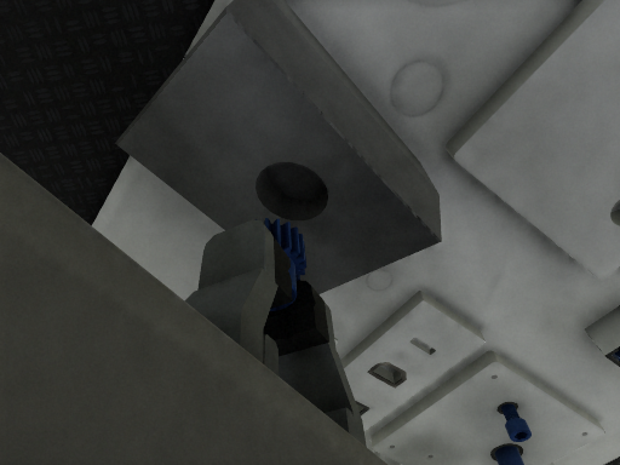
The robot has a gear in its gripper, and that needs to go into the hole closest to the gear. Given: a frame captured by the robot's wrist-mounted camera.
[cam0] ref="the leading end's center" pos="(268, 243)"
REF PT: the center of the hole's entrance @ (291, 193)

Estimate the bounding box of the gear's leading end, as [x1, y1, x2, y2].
[233, 218, 303, 265]

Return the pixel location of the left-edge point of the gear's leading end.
(233, 238)

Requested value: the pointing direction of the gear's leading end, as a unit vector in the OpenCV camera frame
[-0.08, -0.72, 0.69]

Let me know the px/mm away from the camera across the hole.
2.3

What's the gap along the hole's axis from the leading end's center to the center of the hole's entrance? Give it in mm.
18.6 mm

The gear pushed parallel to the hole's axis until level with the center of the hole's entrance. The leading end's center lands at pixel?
(282, 205)

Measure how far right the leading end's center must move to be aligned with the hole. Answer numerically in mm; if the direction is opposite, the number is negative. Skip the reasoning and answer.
1.4

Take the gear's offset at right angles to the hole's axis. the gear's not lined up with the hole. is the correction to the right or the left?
to the right

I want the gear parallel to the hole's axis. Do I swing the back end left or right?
left

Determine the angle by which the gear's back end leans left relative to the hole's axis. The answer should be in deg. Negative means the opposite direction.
-15

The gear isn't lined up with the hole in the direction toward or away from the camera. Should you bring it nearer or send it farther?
Nearer
